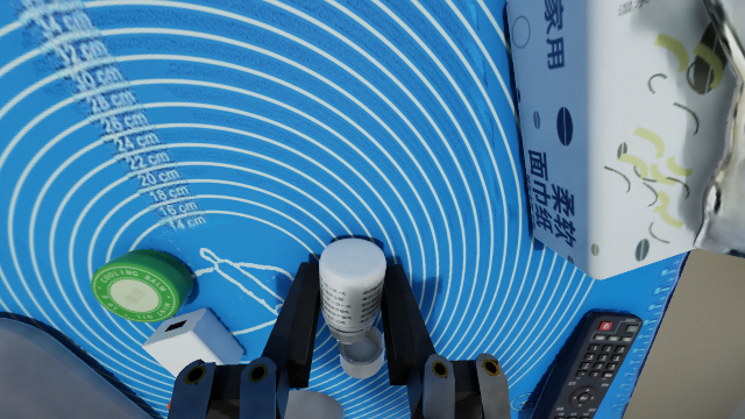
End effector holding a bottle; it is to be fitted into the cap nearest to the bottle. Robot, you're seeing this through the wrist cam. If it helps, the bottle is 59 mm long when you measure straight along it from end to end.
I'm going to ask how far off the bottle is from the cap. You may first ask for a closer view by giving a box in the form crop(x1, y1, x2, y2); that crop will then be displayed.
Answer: crop(270, 220, 450, 400)
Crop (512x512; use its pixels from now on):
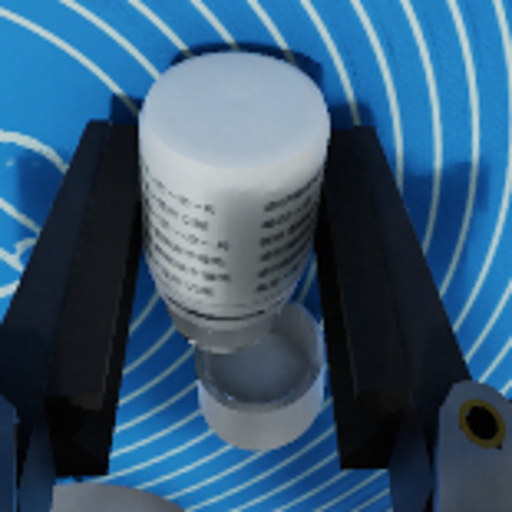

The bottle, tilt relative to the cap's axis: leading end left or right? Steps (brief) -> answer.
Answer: Leading end at [224, 301]
50 mm back along its center line: [235, 134]
If it were straight, that would be at [210, 122]
The difference has a component of 24.2 px right
At about 5.1 px/mm, that's 24.2 / 5.1 = 4.7 mm
Its rear end leans asin(4.7 / 50) = 5° that way, so its leading end points left
Answer: Left

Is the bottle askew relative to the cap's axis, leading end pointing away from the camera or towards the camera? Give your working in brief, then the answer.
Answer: Leading end at [224, 301]
50 mm back along its center line: [235, 134]
If it were straight, that would be at [210, 122]
The difference has a component of 12.8 px towards the camera
At about 3.12 px/mm, that's 12.8 / 3.12 = 4.1 mm
Its rear end leans asin(4.1 / 50) = 5° that way, so its leading end points away from the camera
Answer: Away

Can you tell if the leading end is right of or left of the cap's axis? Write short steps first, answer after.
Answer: Leading end at [224, 301], cap at [259, 346]
Gap along the axis ≈ 18.6 mm
Pushed straight in, it lands at [229, 355]
Its miss has a component of 30.9 px left
Scale that way ≈ 4.14 px/mm
Offset = 30.9 / 4.14 = 7.5 mm
Answer: Left

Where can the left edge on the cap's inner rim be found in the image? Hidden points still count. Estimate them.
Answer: [202, 354]

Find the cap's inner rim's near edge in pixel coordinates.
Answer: [264, 402]

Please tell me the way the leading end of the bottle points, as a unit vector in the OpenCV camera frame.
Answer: [-0.09, 0.88, 0.46]

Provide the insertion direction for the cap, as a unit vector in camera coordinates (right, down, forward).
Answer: [0.02, 0.91, 0.40]
